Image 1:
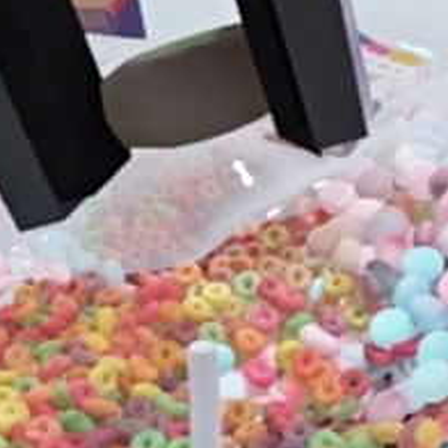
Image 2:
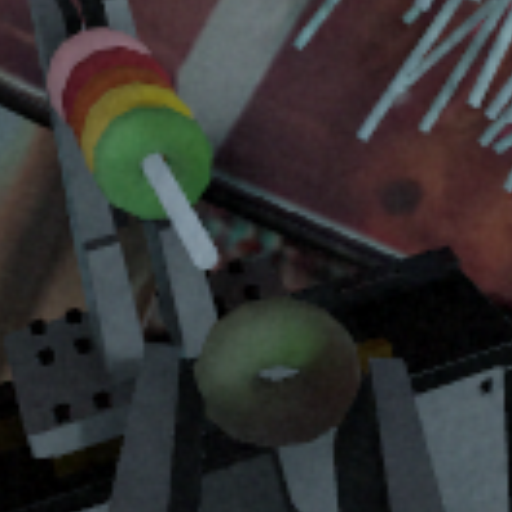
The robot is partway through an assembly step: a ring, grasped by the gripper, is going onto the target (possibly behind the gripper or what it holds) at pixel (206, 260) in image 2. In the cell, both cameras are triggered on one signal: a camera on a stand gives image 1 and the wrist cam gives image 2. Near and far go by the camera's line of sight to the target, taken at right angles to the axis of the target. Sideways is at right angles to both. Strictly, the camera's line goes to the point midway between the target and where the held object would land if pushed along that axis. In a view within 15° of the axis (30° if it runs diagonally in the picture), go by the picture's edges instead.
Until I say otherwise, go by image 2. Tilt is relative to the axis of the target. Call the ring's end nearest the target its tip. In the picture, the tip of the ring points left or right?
right
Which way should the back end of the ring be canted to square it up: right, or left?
It should be canted right.
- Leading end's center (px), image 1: (214, 125)
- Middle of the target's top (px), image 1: (202, 346)
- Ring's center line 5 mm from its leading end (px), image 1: (195, 72)
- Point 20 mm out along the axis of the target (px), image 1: (191, 150)
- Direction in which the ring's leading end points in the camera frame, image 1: [0.28, 0.86, 0.44]
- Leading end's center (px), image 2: (277, 351)
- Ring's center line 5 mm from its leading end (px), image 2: (278, 380)
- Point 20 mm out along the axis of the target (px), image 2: (252, 344)
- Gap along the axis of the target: 22.3 mm
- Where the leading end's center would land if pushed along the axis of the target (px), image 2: (223, 256)
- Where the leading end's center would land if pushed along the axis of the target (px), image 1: (223, 345)
